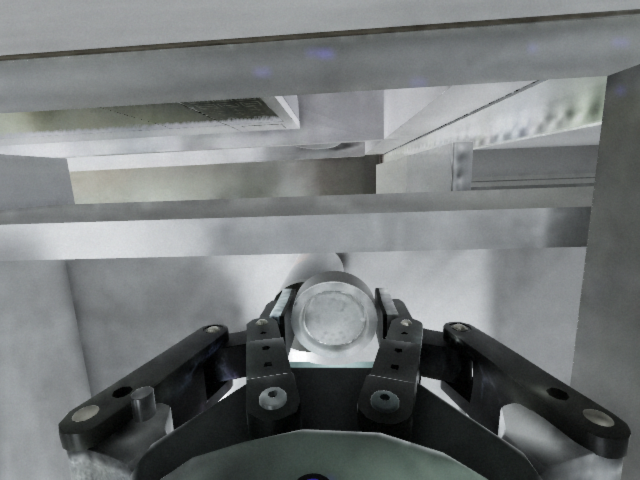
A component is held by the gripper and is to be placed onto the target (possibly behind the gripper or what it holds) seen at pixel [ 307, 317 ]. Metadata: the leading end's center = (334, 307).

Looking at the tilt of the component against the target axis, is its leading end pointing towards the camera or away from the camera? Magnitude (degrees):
7° towards

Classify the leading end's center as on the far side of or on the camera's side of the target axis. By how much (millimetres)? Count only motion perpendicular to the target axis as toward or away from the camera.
11 mm to the camera's side

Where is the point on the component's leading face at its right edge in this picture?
(374, 313)

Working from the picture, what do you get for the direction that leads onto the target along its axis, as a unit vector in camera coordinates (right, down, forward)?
[0.05, -0.19, 0.98]

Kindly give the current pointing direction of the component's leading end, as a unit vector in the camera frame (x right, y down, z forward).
[0.06, -0.31, 0.95]

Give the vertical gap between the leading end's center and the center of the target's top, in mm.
9

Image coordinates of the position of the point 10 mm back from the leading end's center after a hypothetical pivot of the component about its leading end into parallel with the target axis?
(334, 316)

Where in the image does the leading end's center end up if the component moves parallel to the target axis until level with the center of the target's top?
(334, 301)

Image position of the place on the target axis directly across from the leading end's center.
(305, 325)
